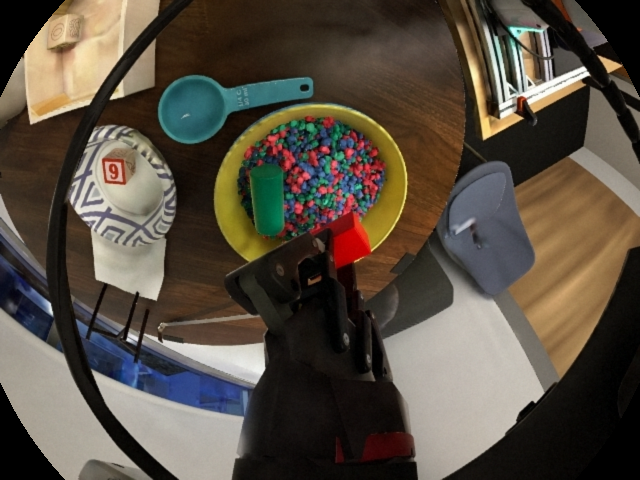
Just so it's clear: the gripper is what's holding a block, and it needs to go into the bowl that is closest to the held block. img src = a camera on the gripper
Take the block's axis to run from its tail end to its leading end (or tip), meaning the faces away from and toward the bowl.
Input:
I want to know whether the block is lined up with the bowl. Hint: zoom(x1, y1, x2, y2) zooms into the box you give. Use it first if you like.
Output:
zoom(160, 10, 490, 340)
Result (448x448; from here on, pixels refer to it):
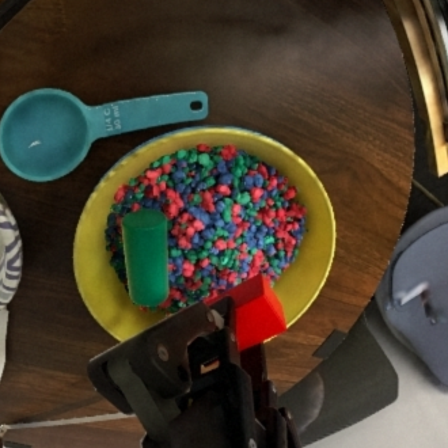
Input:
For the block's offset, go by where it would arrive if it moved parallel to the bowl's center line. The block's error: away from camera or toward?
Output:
Away from the camera.
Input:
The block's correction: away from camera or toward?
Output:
Toward the camera.
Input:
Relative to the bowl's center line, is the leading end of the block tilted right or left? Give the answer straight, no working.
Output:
Right
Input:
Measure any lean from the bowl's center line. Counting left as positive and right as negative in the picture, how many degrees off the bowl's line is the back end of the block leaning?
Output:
11°
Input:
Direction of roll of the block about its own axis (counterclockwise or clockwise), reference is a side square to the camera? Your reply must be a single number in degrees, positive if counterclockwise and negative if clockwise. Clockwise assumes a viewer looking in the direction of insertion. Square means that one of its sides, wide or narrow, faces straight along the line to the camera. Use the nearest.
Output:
33
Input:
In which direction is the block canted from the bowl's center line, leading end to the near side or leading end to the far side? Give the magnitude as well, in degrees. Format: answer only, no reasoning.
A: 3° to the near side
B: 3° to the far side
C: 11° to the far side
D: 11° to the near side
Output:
C
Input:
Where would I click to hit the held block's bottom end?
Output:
[233, 309]
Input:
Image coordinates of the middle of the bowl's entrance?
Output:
[212, 266]
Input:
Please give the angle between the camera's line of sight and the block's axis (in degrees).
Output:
33°
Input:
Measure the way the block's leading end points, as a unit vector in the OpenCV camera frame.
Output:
[0.05, -0.56, 0.83]
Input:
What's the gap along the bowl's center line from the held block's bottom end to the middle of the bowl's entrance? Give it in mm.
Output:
13.6 mm
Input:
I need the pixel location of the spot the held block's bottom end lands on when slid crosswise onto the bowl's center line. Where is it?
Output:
[215, 278]
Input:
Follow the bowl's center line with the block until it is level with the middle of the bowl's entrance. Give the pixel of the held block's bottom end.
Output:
[228, 296]
